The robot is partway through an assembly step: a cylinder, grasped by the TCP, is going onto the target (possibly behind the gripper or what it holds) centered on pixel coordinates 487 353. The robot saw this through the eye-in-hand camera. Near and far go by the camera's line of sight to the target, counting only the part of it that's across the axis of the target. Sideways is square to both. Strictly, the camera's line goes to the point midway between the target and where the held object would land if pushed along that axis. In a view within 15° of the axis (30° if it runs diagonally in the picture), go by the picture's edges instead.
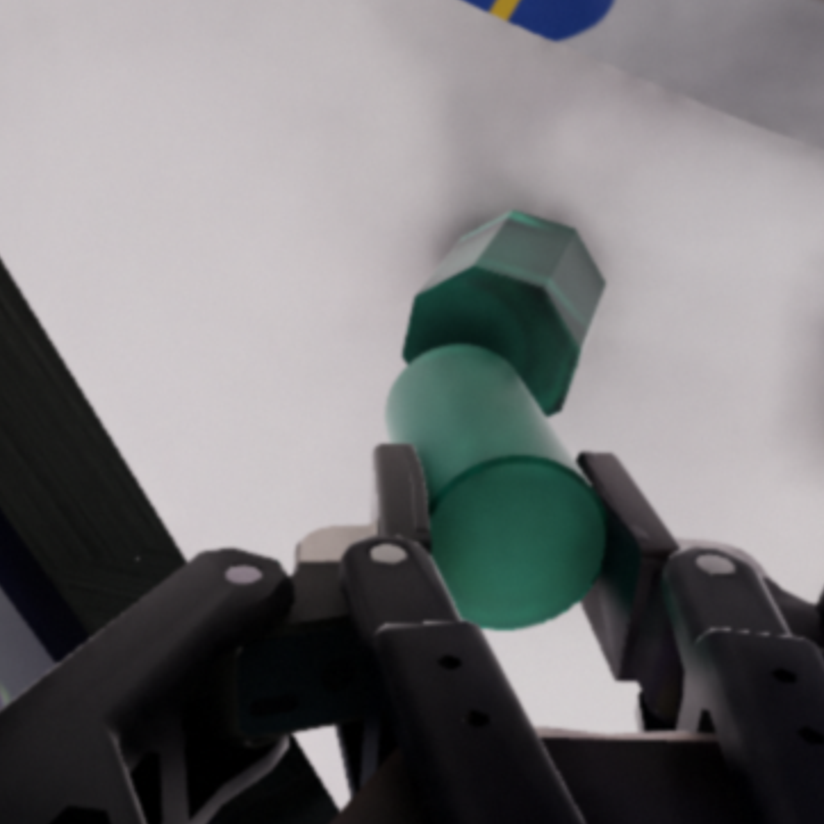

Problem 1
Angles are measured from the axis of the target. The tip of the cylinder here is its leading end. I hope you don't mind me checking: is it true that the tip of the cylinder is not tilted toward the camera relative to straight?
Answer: Yes
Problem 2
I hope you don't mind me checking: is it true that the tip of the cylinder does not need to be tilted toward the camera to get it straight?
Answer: No
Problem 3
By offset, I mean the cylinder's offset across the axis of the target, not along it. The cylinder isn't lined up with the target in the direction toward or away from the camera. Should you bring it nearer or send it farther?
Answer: Nearer
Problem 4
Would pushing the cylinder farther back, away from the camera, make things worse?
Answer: Yes
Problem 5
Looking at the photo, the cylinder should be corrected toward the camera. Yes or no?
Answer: Yes
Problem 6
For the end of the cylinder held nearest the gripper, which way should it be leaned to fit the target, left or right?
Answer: left
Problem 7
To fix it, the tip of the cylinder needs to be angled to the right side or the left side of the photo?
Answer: It needs to be angled to the right side.
